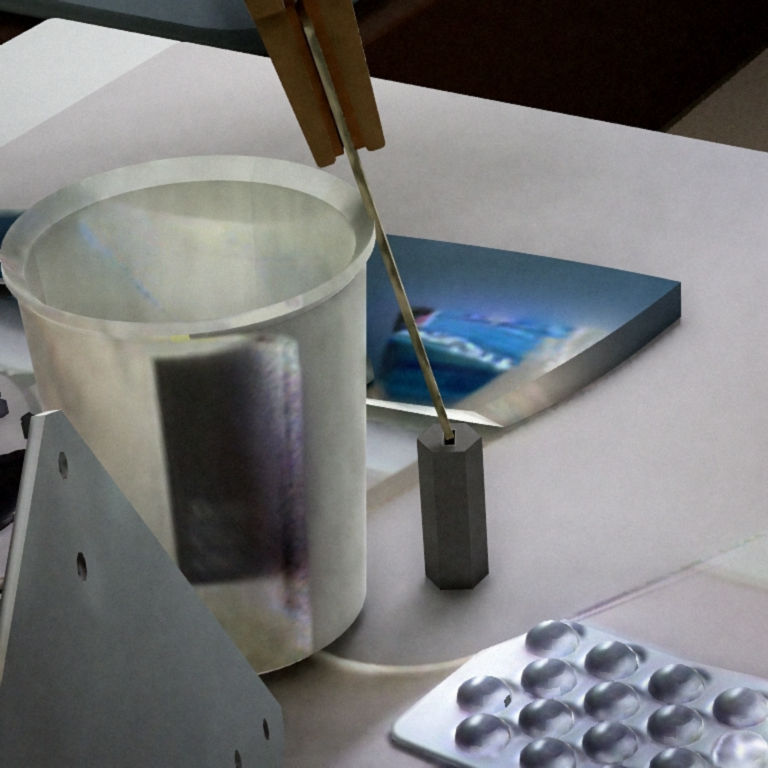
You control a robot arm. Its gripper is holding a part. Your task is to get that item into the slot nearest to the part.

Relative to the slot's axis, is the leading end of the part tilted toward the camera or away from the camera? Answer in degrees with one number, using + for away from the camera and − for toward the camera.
-3
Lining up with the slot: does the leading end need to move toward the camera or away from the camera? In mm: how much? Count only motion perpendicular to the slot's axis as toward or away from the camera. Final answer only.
Away, 3.0 mm
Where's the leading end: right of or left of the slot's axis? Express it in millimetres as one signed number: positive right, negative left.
0.2
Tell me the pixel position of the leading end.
(449, 437)
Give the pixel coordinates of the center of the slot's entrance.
(449, 437)
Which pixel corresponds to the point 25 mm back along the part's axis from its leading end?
(417, 344)
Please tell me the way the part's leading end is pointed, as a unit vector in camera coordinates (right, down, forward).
[0.30, 0.86, 0.42]
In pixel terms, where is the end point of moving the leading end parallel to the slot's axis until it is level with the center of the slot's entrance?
(450, 444)
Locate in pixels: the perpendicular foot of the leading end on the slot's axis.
(448, 431)
